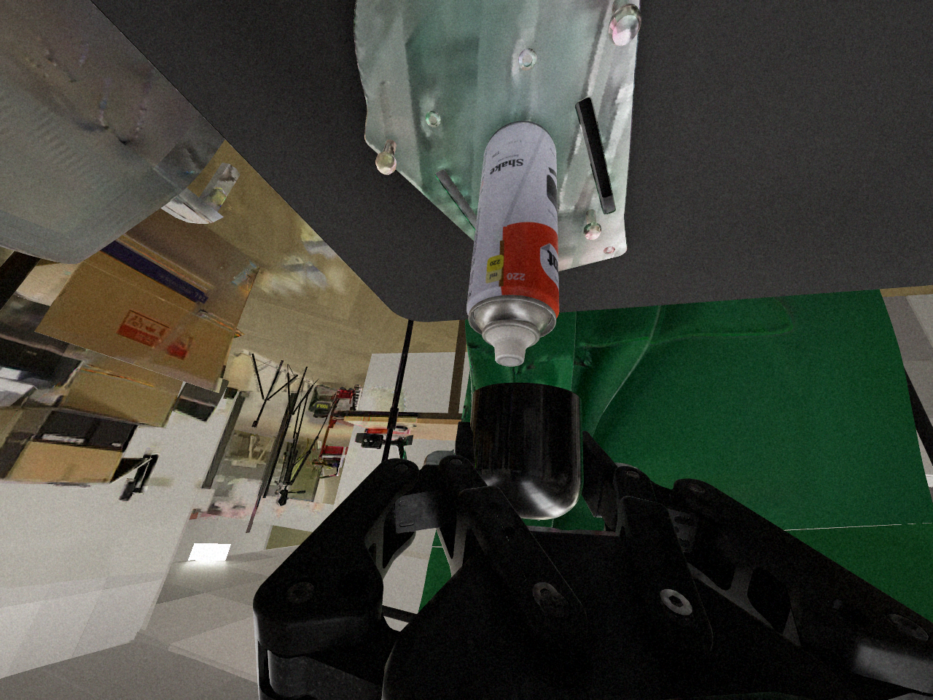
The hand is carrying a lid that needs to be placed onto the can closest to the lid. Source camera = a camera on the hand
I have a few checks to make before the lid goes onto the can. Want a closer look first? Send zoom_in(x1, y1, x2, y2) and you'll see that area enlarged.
zoom_in(430, 350, 630, 550)
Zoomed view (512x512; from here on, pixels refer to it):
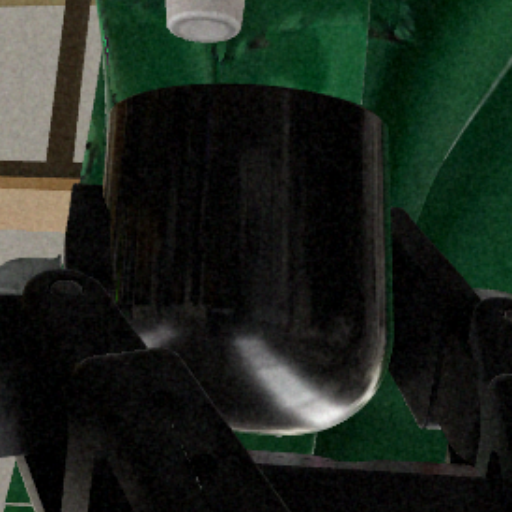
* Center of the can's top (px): [203, 30]
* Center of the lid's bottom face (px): [244, 127]
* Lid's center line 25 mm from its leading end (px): [240, 259]
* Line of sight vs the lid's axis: 74 degrees
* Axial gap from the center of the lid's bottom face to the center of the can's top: 21.5 mm
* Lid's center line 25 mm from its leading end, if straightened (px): [240, 259]
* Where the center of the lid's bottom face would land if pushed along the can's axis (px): [246, 26]
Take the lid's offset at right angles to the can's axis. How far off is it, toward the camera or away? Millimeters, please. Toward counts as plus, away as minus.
+2.9 mm
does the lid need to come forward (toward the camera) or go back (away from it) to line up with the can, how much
back, 2.9 mm
